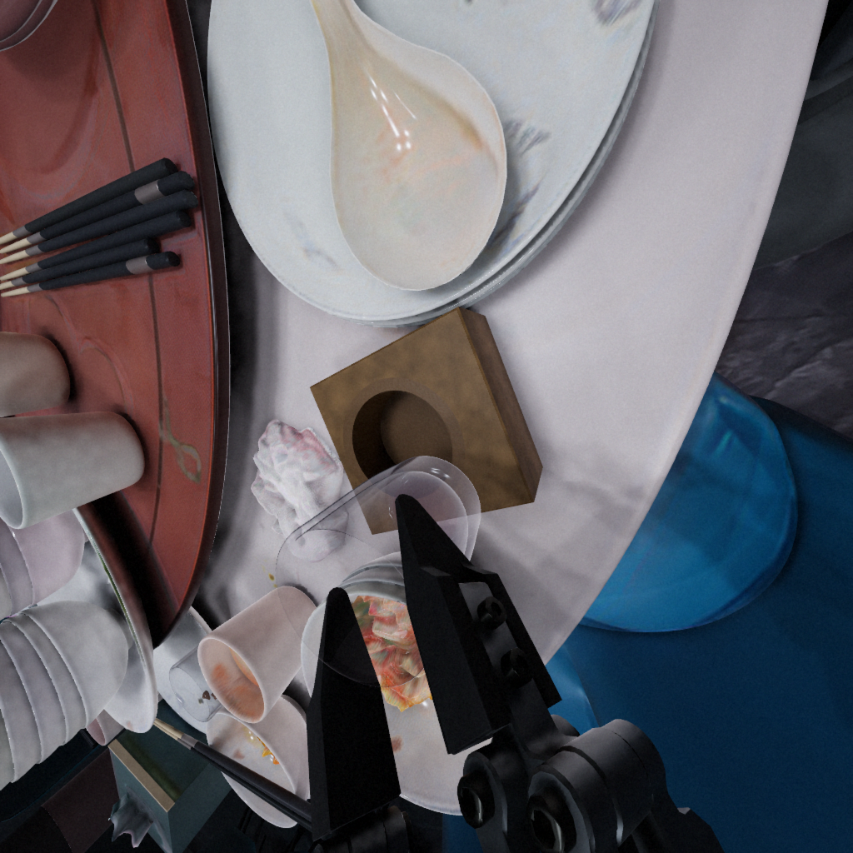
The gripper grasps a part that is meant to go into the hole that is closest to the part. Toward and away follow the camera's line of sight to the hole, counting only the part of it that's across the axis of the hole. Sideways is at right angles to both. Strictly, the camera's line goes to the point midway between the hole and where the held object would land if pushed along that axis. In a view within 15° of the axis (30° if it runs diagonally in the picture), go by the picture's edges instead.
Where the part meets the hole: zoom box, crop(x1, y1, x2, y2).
crop(260, 350, 600, 690)
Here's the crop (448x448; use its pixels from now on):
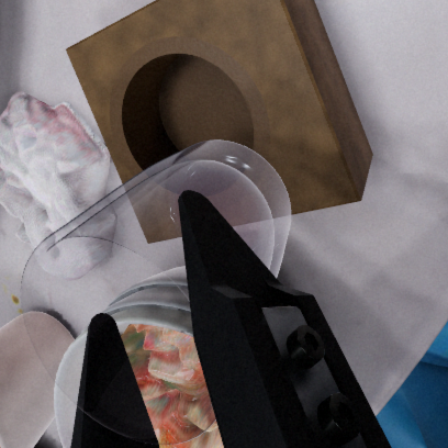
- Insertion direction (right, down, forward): [0.40, -0.22, 0.89]
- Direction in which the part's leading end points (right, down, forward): [0.38, -0.23, 0.89]
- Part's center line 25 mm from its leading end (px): x=197, y=238
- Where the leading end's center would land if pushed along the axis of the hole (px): x=228, y=200
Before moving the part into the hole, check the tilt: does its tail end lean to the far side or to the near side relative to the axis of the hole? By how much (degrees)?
1° to the near side
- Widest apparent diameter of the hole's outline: 149 px
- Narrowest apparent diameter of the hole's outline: 125 px
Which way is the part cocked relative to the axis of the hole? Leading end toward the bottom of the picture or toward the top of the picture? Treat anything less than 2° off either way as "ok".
ok
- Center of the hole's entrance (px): x=183, y=127
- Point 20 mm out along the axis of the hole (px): x=154, y=144
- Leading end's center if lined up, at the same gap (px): x=180, y=129
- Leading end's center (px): x=226, y=202
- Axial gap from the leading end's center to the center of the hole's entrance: 2 mm
